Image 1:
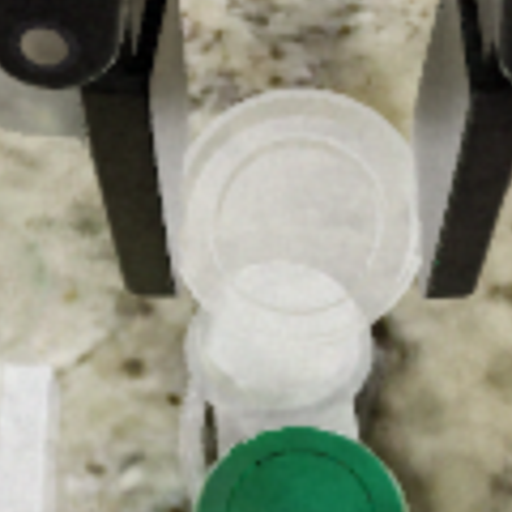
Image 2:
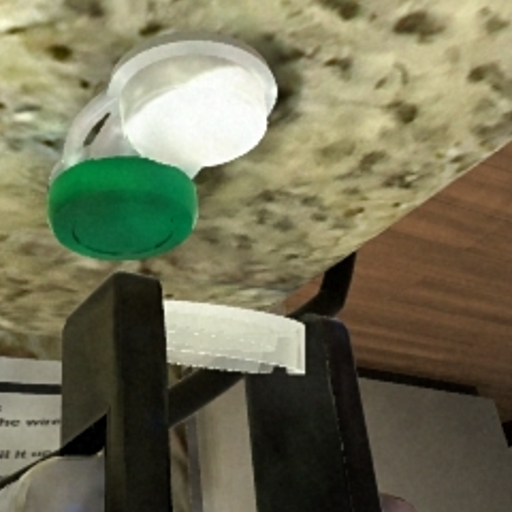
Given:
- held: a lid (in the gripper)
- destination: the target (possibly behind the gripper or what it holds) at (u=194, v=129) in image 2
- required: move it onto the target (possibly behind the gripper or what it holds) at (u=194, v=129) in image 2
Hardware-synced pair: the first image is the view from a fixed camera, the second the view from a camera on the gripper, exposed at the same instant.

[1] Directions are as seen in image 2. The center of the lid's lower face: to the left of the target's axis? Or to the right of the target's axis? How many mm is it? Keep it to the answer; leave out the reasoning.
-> Left, 0.9 mm

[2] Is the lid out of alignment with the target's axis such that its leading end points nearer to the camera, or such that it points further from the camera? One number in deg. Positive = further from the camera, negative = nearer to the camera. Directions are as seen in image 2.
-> -17

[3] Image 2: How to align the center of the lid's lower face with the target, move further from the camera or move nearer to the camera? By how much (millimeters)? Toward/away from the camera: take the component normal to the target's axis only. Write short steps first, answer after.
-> Image 2: leading end at (208, 316), target at (194, 129)
Image 1: leading end at (298, 227), target at (279, 325)
Let g be the gap along the axis, d the offset away from image 2's camera, and s the offset to the right in image 2
s ≈ -0.9 mm
In image 2 it looks 30.6 mm out along the axis: 0.79 g + 0.62 d = 30.6
In image 1 it looks 12.4 mm out along the axis: 0.49 g - 0.72 d + 0.5 s = 12.4
Solving: g = 34.4 mm, d = 5.5 mm
Answer: Nearer, 5.5 mm
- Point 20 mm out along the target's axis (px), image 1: (278, 257)
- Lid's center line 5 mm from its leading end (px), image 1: (299, 216)
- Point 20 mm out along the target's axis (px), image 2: (204, 222)
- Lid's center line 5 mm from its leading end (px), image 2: (204, 347)
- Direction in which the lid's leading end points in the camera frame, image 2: [0.13, -0.95, 0.29]
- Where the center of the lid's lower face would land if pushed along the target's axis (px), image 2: (192, 147)
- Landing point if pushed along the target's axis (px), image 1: (294, 352)
